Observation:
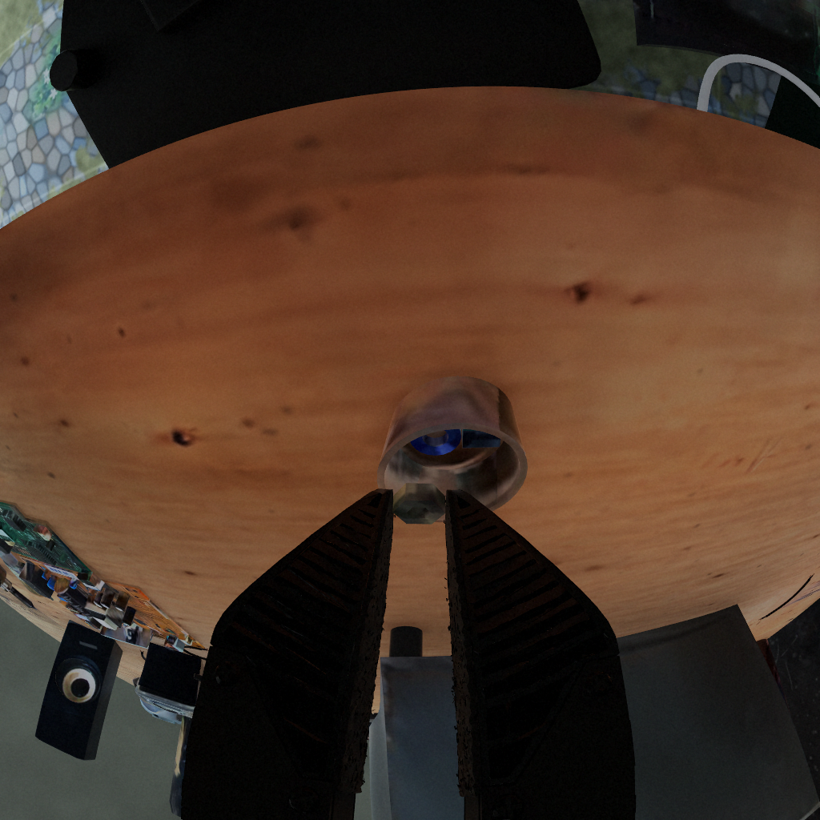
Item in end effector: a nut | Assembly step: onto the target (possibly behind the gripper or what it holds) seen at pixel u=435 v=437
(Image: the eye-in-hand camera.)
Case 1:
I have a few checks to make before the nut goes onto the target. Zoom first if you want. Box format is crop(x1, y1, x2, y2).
crop(290, 350, 480, 540)
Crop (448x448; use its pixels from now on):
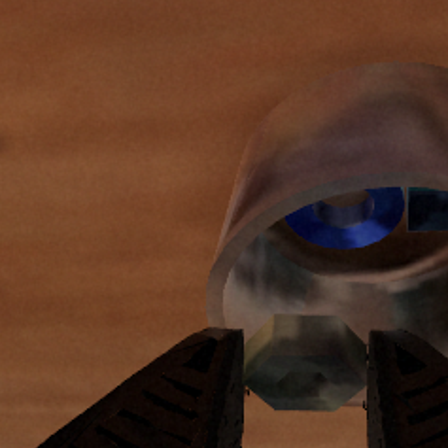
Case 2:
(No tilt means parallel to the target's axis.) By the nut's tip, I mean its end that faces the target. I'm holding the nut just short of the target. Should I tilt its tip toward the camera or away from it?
Away from the camera.
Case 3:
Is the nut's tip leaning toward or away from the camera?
It's leaning toward the camera.
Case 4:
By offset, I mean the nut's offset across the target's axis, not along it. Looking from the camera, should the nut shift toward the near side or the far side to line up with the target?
Far side
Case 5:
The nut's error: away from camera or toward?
Toward the camera.
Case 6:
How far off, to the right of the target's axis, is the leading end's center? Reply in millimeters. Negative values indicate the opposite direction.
-4.7
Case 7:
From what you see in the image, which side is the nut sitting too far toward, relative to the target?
The left
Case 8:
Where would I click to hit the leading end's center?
[305, 344]
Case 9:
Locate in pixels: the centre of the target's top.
[343, 207]
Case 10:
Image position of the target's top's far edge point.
[343, 249]
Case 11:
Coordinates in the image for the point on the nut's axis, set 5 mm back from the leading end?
[304, 384]
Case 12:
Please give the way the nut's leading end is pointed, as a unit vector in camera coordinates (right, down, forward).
[0.04, -0.71, 0.71]
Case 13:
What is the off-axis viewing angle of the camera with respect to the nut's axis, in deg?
56.7
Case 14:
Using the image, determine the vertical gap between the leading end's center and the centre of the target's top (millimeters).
26.7
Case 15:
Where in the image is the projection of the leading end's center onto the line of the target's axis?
[349, 373]
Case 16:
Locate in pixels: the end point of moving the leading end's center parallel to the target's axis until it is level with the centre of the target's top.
[306, 177]
